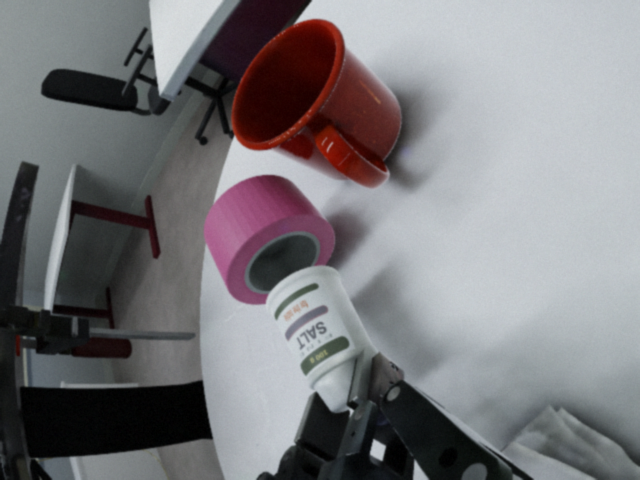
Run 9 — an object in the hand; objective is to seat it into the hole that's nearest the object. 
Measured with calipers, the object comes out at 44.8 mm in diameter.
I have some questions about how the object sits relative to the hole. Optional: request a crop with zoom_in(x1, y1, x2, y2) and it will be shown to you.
zoom_in(200, 200, 430, 430)
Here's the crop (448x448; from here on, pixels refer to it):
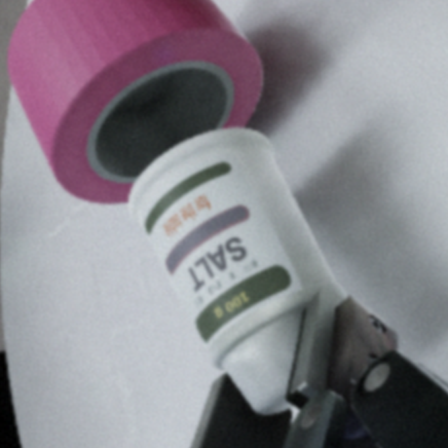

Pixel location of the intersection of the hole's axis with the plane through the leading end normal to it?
(199, 179)

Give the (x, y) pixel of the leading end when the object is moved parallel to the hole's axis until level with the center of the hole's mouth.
(163, 124)

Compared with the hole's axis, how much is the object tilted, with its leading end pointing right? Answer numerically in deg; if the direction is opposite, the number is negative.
+6.1

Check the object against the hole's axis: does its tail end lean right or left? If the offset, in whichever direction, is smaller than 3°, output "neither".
Left

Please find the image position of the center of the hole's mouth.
(163, 126)

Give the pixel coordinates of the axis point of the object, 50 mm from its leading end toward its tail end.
(280, 329)

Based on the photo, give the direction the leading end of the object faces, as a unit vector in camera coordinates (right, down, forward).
[-0.43, -0.70, 0.57]

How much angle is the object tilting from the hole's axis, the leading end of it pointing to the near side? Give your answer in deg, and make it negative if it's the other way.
+0.9

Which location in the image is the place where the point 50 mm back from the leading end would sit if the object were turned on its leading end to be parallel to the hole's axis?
(298, 317)
